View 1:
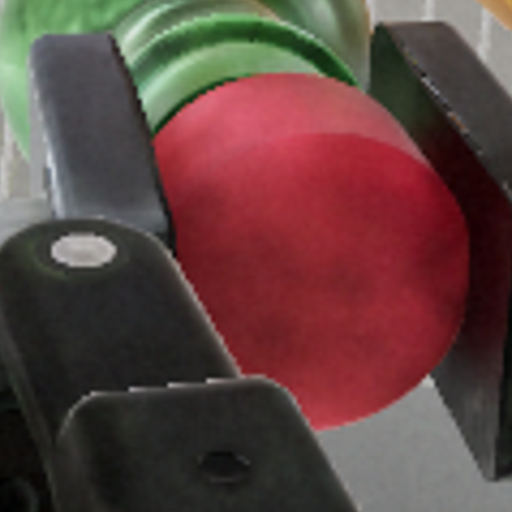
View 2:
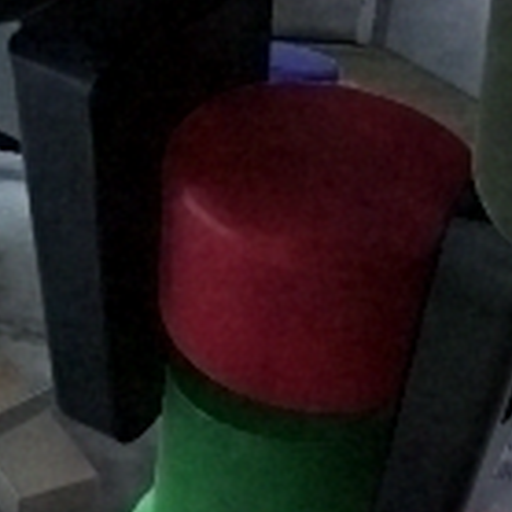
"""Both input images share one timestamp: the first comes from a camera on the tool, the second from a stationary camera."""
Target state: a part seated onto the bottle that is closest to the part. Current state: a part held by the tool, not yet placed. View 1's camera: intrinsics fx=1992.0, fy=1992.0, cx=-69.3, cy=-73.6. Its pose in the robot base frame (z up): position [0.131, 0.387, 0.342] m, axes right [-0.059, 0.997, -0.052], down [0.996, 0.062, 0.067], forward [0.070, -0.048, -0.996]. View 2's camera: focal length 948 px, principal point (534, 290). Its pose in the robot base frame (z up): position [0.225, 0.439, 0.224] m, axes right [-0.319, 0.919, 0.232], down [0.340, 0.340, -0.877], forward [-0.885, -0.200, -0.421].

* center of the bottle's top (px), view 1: (260, 201)
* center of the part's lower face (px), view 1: (273, 213)
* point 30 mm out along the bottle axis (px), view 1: (310, 292)
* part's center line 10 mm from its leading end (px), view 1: (304, 269)
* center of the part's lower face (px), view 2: (317, 302)
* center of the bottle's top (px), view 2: (301, 366)
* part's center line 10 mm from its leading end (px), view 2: (335, 205)
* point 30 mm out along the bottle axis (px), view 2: (356, 10)
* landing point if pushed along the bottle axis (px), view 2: (307, 366)
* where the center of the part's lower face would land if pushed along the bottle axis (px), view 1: (264, 197)

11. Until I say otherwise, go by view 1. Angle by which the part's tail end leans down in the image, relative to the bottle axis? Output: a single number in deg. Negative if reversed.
12

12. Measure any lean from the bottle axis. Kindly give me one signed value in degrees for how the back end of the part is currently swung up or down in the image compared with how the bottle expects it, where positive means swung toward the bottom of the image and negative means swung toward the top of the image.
+12°

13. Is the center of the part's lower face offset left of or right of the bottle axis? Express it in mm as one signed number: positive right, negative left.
0.3
